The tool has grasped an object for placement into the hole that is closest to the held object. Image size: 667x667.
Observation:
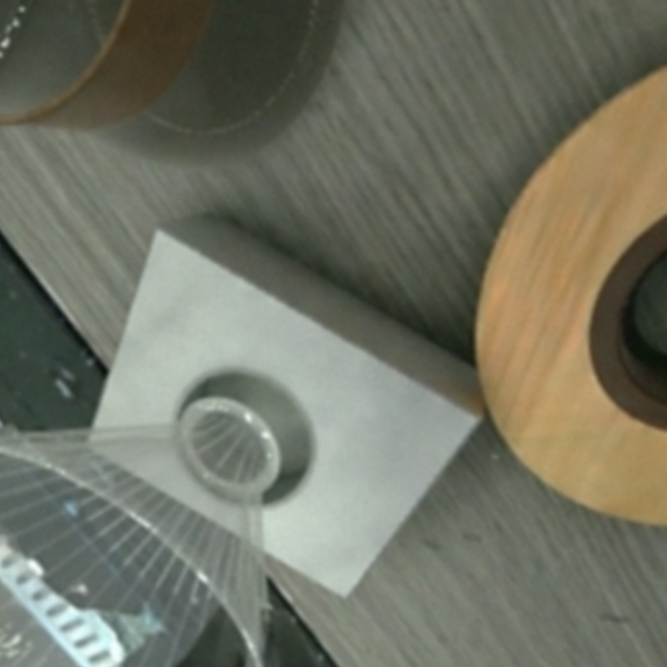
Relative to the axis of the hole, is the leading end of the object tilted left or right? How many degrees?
right, 6 degrees

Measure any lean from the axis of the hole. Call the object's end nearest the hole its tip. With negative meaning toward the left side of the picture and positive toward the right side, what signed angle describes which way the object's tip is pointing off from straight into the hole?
+6°

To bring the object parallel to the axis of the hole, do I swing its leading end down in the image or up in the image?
down

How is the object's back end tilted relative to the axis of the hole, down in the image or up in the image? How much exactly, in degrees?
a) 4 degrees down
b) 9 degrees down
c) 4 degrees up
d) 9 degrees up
b

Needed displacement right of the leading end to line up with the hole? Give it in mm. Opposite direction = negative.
0

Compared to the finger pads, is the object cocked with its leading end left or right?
right

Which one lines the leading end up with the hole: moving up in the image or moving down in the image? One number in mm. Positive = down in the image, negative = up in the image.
3

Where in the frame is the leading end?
[229, 446]

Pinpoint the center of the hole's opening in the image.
[241, 442]

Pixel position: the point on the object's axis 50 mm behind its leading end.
[142, 548]

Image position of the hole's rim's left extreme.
[176, 435]

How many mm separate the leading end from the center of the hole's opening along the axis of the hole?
12 mm

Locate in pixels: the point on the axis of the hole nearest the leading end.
[229, 457]

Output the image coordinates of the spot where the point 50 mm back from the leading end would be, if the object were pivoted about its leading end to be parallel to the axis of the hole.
[158, 526]

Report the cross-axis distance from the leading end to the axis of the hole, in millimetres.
4 mm
